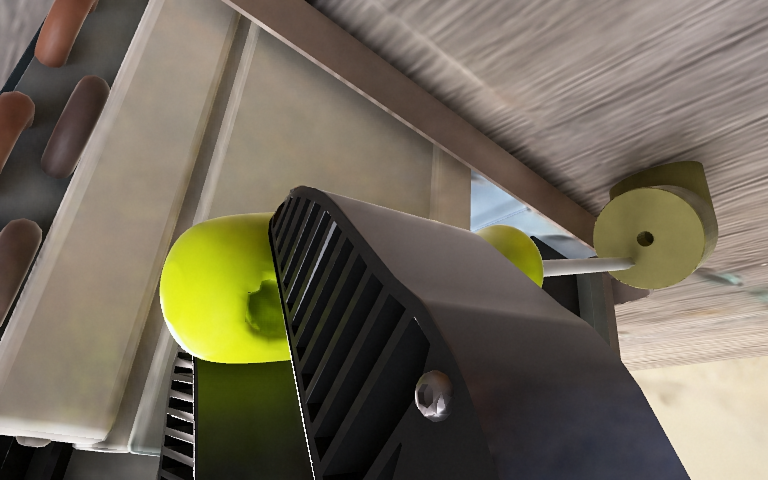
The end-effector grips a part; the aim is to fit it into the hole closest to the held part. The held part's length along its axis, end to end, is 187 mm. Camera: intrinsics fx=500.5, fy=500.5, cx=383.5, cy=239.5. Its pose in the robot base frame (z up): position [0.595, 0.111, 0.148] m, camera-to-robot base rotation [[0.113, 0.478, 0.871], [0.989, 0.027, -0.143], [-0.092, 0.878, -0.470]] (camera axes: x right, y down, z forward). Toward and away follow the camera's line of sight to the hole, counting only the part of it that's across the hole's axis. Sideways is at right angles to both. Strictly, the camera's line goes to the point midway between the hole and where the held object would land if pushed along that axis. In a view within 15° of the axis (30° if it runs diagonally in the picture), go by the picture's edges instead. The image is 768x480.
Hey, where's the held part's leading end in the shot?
[633, 262]
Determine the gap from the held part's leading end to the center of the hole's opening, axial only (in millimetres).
0.7
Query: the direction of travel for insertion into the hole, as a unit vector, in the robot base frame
[0.67, 0.54, -0.51]
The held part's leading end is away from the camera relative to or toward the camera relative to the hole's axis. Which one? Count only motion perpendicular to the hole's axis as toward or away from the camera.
Away
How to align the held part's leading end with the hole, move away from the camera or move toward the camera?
Toward
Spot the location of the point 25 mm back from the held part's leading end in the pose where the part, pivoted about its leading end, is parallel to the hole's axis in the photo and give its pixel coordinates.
[614, 272]
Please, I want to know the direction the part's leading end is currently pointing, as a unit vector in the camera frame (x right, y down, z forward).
[0.71, 0.01, 0.71]
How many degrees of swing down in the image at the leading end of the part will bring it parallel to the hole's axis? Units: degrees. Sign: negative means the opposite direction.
-8
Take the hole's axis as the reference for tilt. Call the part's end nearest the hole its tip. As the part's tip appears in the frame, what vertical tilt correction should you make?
Tip tilted up
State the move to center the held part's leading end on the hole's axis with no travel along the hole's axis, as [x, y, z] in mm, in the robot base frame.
[-7.6, 2.9, -6.9]
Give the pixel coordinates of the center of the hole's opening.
[645, 238]
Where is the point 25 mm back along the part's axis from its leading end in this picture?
[609, 264]
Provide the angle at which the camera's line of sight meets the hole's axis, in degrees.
15
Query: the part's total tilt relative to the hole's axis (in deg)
8
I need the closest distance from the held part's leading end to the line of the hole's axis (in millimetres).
10.7
